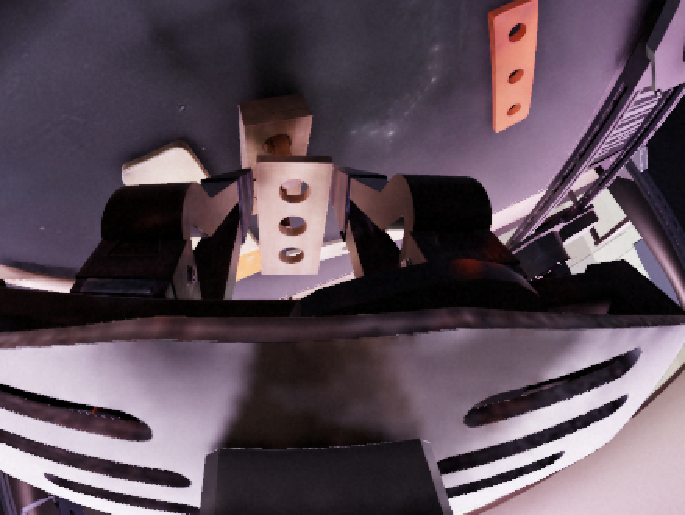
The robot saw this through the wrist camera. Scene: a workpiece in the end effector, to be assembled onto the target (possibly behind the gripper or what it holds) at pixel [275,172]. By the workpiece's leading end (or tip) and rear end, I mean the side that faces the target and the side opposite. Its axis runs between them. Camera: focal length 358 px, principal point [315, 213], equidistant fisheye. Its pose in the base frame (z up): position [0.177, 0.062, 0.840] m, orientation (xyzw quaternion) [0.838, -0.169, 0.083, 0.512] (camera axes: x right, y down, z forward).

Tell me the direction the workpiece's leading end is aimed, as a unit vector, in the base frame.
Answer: [0.15, -0.33, -0.93]

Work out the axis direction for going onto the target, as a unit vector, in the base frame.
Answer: [0.00, 0.00, -1.00]

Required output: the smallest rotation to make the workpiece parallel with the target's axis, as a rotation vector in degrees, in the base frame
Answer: [19, 9, 0]

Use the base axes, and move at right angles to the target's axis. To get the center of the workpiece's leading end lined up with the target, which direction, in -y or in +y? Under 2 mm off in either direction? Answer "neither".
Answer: neither

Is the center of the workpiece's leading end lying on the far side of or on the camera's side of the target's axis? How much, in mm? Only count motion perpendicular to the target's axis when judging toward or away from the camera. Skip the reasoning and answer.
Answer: 0.5 mm to the far side

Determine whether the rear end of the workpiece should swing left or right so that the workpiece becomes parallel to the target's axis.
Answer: right

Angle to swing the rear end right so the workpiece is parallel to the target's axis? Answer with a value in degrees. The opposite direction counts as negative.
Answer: 11

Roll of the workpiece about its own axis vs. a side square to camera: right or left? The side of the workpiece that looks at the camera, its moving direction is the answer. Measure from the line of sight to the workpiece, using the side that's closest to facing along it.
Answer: right

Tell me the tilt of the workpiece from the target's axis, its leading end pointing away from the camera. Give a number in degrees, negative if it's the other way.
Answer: 18

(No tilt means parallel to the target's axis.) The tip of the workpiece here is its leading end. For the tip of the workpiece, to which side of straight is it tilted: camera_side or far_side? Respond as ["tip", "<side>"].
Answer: ["tip", "far_side"]

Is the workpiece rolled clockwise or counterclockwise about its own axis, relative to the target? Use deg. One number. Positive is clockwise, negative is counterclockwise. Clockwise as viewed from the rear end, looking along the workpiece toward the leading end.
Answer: 1

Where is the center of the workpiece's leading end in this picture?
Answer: [291, 219]

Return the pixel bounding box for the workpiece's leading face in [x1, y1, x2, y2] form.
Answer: [256, 154, 331, 266]

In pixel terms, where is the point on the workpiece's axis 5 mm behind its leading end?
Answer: [291, 227]

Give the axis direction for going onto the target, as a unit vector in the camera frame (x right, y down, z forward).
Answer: [-0.31, -0.83, 0.46]

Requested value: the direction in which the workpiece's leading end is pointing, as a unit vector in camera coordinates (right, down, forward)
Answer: [-0.08, -0.70, 0.71]

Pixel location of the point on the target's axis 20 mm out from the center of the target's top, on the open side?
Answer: [287, 206]

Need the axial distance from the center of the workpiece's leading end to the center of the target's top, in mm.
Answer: 26.5

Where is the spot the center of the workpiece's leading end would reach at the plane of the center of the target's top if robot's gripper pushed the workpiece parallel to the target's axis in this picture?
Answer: [276, 173]

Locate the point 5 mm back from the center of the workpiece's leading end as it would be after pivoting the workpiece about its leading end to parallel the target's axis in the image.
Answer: [294, 228]
